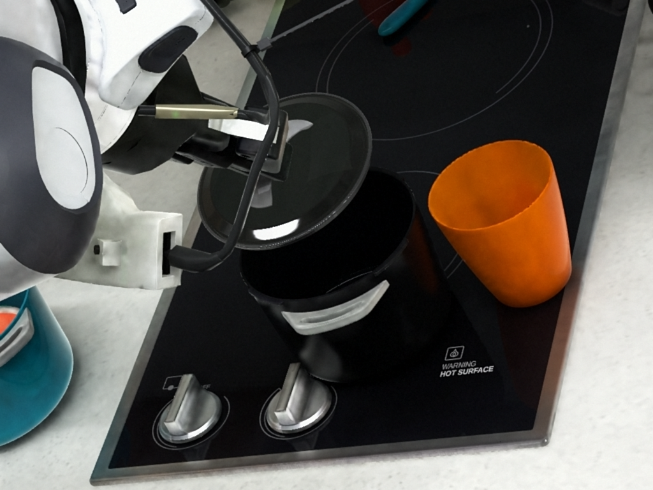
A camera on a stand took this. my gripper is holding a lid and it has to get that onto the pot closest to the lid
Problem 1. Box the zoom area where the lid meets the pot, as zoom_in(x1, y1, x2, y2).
zoom_in(100, 40, 440, 380)
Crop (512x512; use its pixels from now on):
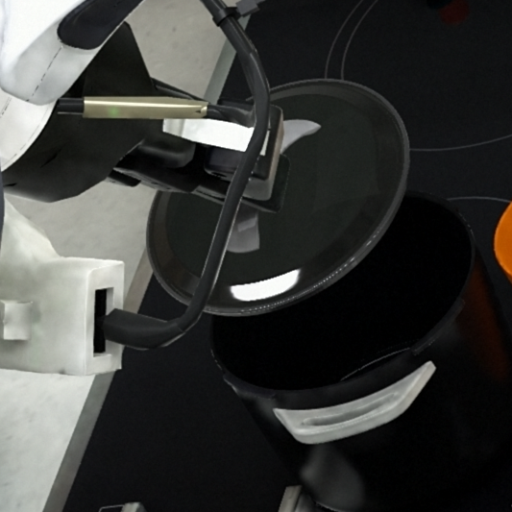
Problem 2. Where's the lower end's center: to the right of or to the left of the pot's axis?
Left
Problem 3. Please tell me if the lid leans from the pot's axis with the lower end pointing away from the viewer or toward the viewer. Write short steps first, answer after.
If it were straight, the lid would be seen about 55° from end-on
It's seen about 48° from end-on
Its rear end leans 55 - 48 = 7° toward the viewer, so its lower end points away from the viewer
Final answer: Away
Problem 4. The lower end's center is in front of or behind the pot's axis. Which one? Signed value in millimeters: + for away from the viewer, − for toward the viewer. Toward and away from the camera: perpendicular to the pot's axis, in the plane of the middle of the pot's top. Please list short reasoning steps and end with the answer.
Lower end at (280, 200), pot at (341, 290)
Gap along the axis ≈ 54.5 mm
Pushed straight on, it lands at (333, 301)
Its miss has a component of 6.0 px toward the viewer
Scale that way ≈ 1.49 px/mm
Offset = 6.0 / 1.49 = 4.0 mm
Final answer: -4.0
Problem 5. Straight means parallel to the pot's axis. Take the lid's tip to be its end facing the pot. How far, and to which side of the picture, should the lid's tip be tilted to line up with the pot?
6° to the left
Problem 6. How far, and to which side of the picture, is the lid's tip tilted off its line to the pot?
6° to the right
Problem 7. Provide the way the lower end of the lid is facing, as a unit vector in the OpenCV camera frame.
[0.42, 0.58, 0.70]
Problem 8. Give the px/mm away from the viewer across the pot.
1.5
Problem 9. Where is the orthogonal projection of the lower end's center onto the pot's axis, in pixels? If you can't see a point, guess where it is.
(288, 189)
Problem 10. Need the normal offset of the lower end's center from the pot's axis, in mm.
6.2 mm
